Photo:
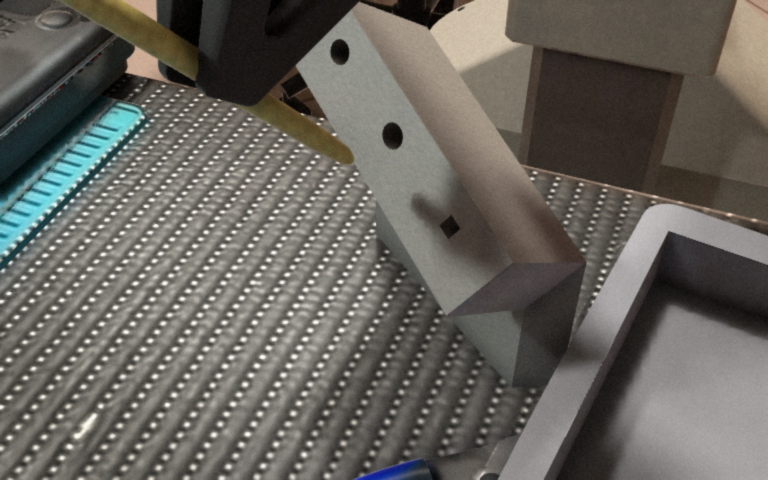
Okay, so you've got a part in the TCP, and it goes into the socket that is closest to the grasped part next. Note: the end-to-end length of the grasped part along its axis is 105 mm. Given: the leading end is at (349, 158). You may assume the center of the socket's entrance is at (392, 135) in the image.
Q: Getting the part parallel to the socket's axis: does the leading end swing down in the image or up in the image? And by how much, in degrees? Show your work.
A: Leading end at (349, 158)
50 mm back along its center line: (223, 81)
If it were straight, that would be at (196, 137)
The difference has a component of 59.2 px up in the image
At about 5.17 px/mm, that's 59.2 / 5.17 = 11.5 mm
Its tail end leans asin(11.5 / 50) = 13° that way, so its leading end points down in the image
So: 13° up
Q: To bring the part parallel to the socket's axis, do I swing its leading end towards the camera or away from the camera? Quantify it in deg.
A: 4° towards
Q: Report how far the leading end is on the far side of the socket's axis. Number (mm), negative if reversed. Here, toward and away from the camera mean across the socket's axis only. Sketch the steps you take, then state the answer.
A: Leading end at (349, 158), socket at (392, 135)
Gap along the axis ≈ 24.4 mm
Pushed straight in, it lands at (405, 166)
Its miss has a component of 17.7 px towards the camera
Scale that way ≈ 3.15 px/mm
Offset = 17.7 / 3.15 = 5.6 mm
So: -5.6
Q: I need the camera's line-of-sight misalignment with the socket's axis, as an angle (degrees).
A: 35
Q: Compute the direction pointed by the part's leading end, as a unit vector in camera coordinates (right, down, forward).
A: [0.45, 0.22, 0.86]
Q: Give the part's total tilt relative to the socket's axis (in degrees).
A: 14
